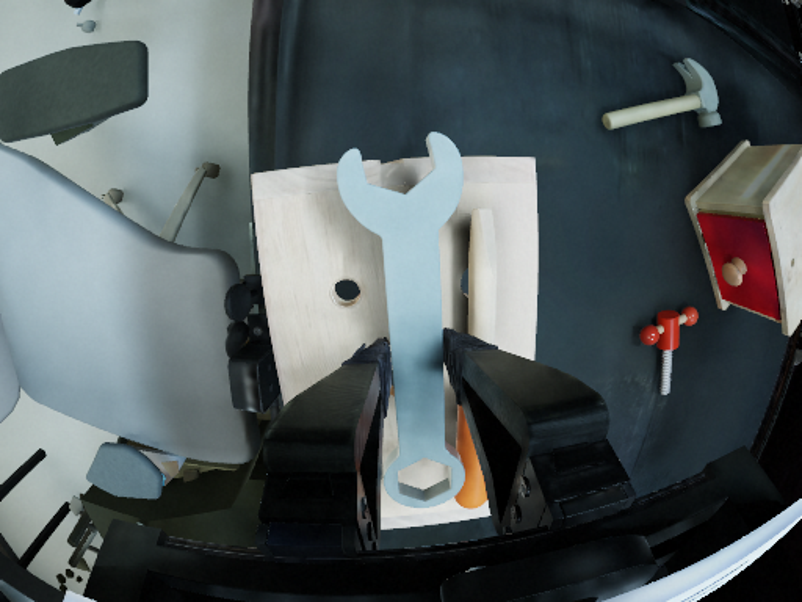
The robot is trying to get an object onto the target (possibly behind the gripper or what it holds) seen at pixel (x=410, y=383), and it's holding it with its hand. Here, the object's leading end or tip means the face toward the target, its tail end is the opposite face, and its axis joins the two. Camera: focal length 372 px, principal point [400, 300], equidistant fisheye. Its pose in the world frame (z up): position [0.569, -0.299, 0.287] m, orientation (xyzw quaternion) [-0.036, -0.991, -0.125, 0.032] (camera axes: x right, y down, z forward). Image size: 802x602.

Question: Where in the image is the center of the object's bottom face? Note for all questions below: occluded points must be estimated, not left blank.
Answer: [417, 348]
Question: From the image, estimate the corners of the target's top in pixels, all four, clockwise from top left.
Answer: [249, 173], [536, 156], [517, 510], [316, 532]
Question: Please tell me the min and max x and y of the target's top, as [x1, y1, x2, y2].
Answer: [249, 156, 536, 532]
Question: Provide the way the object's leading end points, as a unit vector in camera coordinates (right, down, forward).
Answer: [-0.05, -0.25, 0.97]
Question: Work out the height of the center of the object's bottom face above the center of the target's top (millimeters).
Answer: 20.9 mm
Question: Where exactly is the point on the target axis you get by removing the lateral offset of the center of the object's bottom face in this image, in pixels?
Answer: [414, 405]
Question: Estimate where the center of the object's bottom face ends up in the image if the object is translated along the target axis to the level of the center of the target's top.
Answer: [412, 331]
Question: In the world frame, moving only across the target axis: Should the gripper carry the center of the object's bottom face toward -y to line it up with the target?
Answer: No
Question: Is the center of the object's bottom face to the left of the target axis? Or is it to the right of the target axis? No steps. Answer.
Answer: Right
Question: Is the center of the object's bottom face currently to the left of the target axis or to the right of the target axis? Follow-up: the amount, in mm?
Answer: Right, 6.9 mm
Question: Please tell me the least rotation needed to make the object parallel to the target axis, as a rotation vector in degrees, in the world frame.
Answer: [0, -2, 0]
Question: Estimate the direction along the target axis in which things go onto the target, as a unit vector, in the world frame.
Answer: [0.00, 0.00, -1.00]
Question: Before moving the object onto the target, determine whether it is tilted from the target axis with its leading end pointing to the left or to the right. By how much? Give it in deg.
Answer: Right, 2 degrees
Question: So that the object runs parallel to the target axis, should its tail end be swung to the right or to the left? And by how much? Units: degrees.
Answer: Right, 2 degrees
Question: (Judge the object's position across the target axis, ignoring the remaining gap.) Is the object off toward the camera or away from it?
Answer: toward
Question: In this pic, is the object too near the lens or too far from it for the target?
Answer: Too near
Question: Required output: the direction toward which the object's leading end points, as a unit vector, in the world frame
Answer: [-0.03, 0.00, -1.00]
